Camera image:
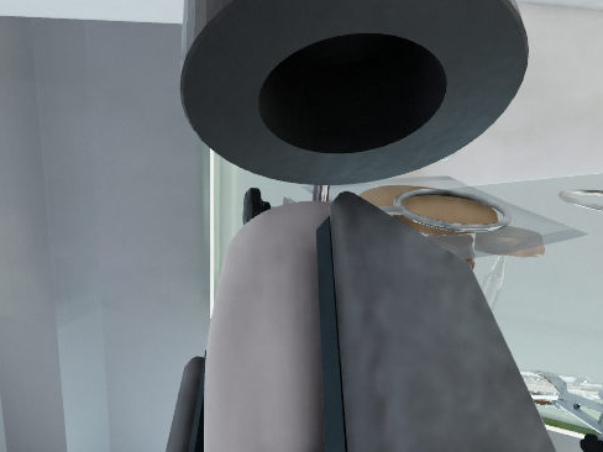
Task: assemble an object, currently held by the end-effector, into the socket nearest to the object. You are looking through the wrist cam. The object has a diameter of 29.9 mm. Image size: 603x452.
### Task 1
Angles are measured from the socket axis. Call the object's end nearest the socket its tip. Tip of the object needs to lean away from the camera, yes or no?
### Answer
No
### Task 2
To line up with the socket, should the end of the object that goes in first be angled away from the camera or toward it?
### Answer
toward
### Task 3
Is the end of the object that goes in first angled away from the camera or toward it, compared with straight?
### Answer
away
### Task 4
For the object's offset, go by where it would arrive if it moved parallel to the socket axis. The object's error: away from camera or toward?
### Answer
Away from the camera.
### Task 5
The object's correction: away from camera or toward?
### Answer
Toward the camera.
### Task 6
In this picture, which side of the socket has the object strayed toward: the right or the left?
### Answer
It has strayed toward the left.
